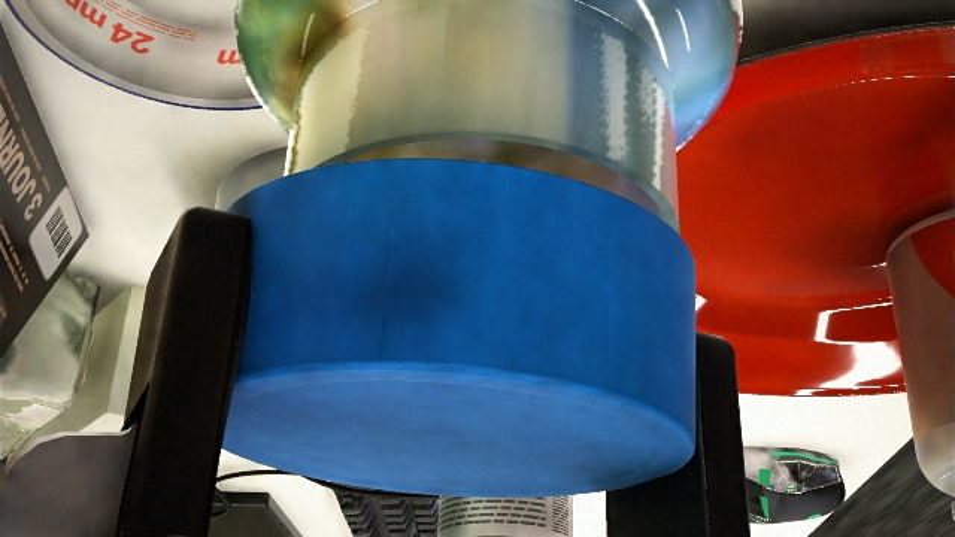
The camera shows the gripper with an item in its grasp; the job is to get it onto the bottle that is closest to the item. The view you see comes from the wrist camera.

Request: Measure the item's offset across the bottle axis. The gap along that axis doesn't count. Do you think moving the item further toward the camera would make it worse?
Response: Yes
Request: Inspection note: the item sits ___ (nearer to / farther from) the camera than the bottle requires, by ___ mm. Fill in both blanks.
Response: Nearer to, 4.2 mm
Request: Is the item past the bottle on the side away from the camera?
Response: No
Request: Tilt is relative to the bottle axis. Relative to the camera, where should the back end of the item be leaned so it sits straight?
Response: Toward the camera
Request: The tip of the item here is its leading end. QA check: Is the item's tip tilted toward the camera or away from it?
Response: The tip is tilted 3° toward the camera.
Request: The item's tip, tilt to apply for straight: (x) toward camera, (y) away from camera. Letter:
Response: y
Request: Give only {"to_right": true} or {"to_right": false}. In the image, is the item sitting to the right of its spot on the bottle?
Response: {"to_right": false}
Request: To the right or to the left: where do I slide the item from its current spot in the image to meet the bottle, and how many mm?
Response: To the right, 3.0 mm
